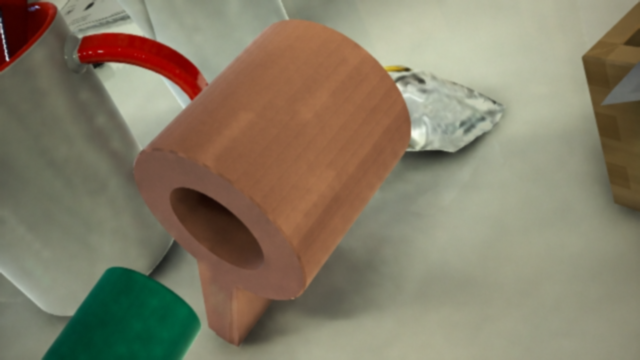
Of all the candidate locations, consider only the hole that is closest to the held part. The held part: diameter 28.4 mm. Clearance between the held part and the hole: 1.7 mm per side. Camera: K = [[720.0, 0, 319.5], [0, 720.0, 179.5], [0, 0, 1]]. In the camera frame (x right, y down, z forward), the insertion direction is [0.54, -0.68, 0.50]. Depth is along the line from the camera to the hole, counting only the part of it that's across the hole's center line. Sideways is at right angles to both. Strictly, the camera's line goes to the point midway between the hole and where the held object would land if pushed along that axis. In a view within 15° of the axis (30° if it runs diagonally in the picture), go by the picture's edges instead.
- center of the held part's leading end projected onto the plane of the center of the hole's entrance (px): (215, 228)
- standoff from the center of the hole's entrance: 2.51 cm
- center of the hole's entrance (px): (216, 230)
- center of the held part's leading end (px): (154, 298)
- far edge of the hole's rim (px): (202, 245)
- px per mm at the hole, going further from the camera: 1.4

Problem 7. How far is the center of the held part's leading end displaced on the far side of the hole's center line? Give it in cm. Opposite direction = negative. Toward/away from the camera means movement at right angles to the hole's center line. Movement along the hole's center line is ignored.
-0.03
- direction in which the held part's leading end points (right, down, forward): [0.43, -0.74, 0.52]

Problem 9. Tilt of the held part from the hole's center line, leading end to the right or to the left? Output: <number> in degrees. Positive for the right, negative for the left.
-7

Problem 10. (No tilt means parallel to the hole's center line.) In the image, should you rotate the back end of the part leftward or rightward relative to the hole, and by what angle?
Leftward, 7°
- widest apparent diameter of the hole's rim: 118 px
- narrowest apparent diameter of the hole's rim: 44 px
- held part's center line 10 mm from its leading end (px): (132, 332)

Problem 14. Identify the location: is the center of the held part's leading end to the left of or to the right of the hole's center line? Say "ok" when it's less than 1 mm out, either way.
ok
